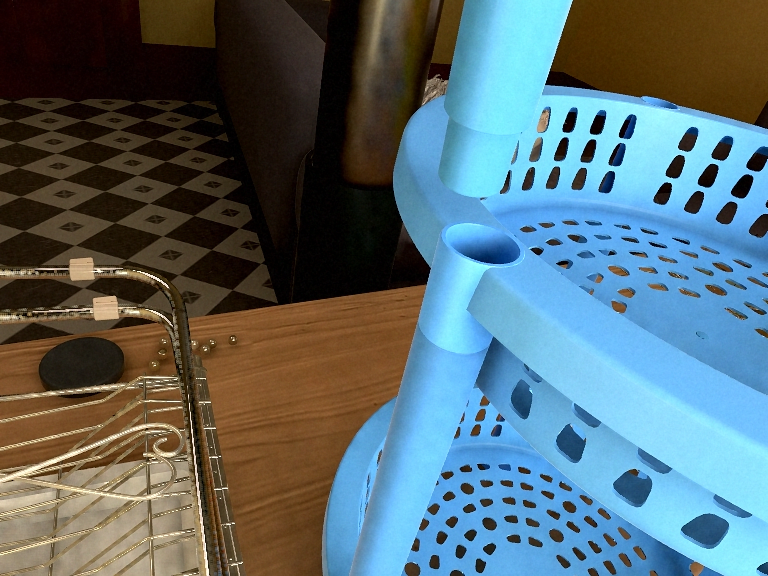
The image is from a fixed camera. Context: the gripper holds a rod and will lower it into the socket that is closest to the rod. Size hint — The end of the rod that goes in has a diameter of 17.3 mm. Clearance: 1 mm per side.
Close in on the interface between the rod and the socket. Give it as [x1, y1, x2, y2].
[250, 0, 600, 350]
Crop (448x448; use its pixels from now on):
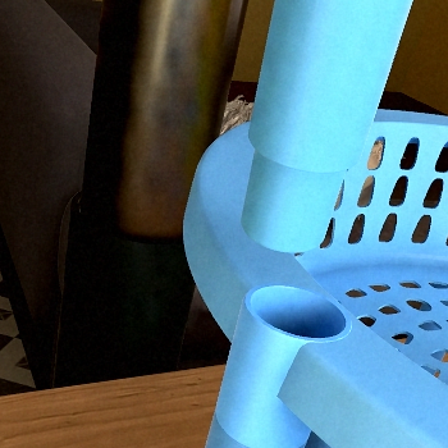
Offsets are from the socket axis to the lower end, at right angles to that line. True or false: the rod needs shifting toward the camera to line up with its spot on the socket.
True
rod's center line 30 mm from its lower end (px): (320, 81)
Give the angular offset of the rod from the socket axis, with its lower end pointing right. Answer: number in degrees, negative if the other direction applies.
+1.0
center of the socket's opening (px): (298, 310)
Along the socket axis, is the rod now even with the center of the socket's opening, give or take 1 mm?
no
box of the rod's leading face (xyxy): [240, 207, 324, 254]
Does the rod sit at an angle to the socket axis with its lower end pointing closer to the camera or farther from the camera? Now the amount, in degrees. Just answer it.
farther, 8.6 deg
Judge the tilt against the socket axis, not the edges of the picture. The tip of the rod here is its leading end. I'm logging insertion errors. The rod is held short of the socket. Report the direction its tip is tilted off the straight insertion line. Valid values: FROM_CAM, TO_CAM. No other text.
FROM_CAM
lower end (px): (282, 229)
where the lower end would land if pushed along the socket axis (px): (265, 285)
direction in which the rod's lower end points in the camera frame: [-0.12, 0.72, 0.68]
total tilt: 8.6 deg
